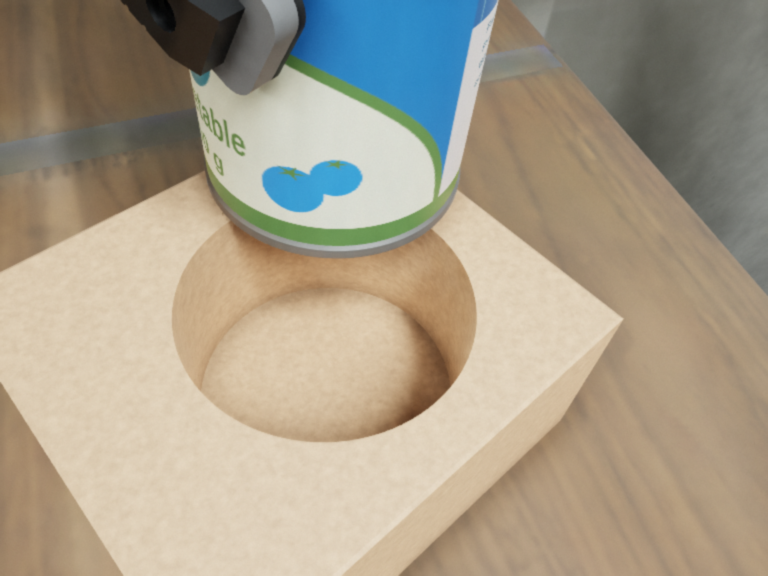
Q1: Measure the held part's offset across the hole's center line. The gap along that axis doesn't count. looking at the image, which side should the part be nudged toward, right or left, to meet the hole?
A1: left
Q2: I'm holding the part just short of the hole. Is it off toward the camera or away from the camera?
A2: It's off away from the camera.
